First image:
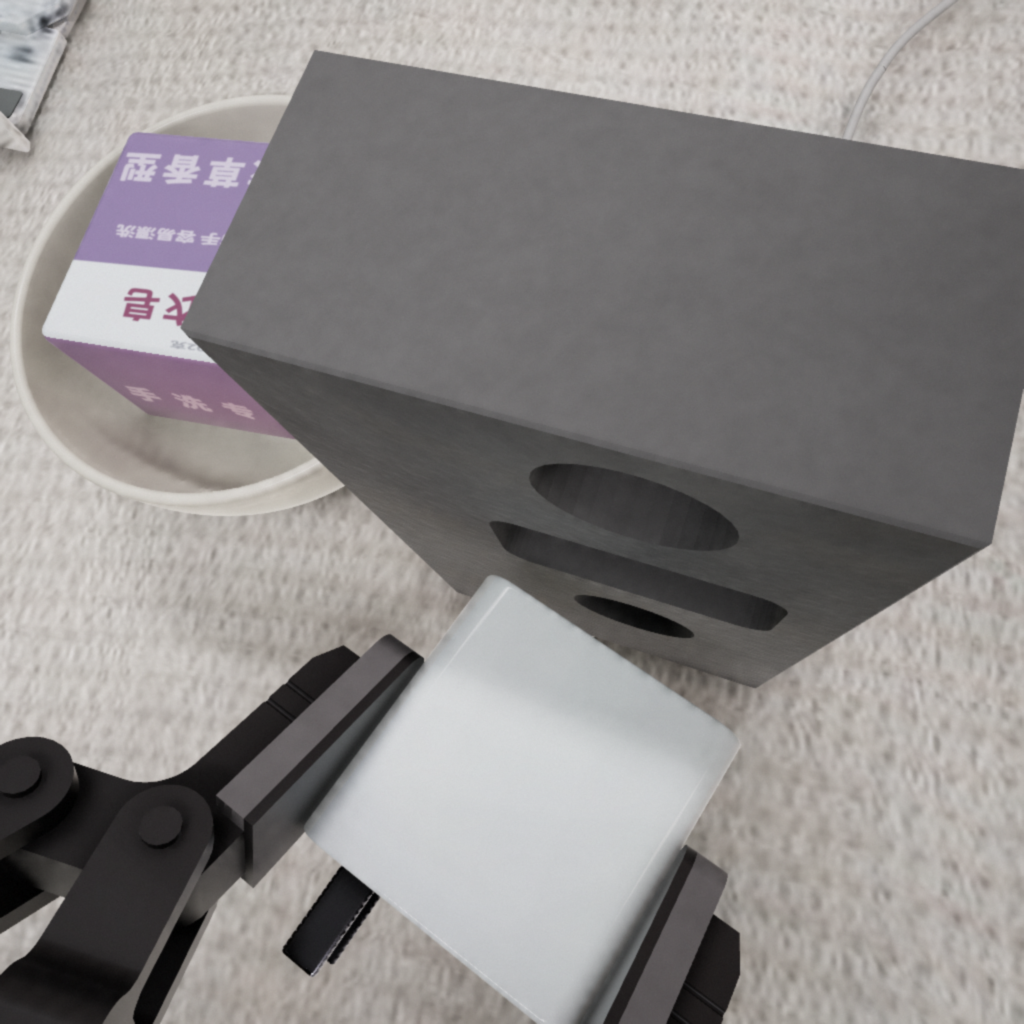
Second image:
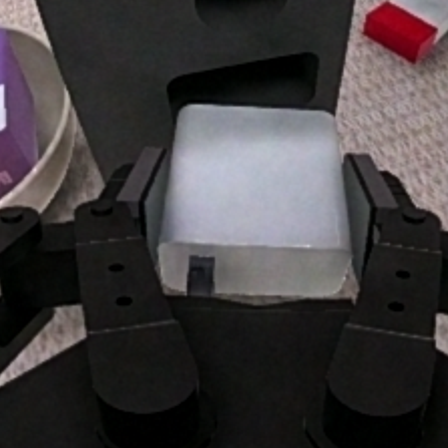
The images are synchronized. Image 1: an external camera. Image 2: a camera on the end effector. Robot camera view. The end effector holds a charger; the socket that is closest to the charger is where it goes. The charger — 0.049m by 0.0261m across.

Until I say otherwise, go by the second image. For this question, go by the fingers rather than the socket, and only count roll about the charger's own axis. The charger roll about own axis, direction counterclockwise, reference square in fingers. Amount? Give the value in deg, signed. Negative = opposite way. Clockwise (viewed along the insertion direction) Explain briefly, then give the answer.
Across its leading end, its midline runs from (179, 132) to (332, 140)
Square in the fingers, that would run from (179, 134) to (332, 138)
So it's rolled about 2° clockwise
=> -2
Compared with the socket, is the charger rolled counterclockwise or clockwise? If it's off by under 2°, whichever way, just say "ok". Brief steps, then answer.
Across its leading end, its midline runs from (179, 132) to (332, 140)
Matched to the socket, that would run from (179, 136) to (333, 136)
So it's rolled about 4° clockwise
=> Clockwise
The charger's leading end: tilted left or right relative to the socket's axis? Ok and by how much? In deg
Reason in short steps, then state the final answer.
Leading end at (256, 136)
50 mm back along its center line: (253, 275)
If it were straight, that would be at (302, 280)
The difference has a component of 43.6 px left
At about 3.78 px/mm, that's 43.6 / 3.78 = 11.5 mm
Its back end leans asin(11.5 / 50) = 13° that way, so its leading end points right
=> Right, 13°
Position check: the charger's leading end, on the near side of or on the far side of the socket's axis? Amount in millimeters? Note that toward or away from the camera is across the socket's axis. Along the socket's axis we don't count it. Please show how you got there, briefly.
The second image: leading end at (256, 136), socket at (244, 91)
The first image: leading end at (606, 665), socket at (632, 577)
Let g be the gap along the axis, d the offset away from the second image's camera, and s the offset to the right in the second image
s ≈ -1.0 mm
In the second image it looks 14.6 mm out along the axis: 0.77 g + 0.64 d = 14.6
In the first image it looks 15.8 mm out along the axis: 0.98 g + 0.2 d - 0.05 s = 15.8
Solving: g = 15.1 mm, d = 4.6 mm
=> Far side, 4.6 mm
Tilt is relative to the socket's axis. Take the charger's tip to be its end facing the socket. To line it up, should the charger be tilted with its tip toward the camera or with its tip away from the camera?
Tilt it 11° with its tip toward the camera.
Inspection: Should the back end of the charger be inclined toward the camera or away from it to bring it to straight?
The back end should be inclined 11° away from the camera.
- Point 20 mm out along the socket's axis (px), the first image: (597, 690)
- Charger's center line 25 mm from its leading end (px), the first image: (523, 790)
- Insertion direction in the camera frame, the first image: [0.33, -0.92, 0.23]
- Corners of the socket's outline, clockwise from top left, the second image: (164, 78), (320, 49), (314, 103), (174, 131)
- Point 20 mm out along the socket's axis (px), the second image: (260, 139)
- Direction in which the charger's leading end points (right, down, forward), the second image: [0.01, -0.69, 0.73]
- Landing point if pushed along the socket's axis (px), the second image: (244, 101)
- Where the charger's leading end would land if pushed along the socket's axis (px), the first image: (631, 583)
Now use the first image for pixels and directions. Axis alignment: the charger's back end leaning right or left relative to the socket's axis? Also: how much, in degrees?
Left, 16°
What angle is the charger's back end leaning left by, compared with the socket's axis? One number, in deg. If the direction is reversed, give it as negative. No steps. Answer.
16
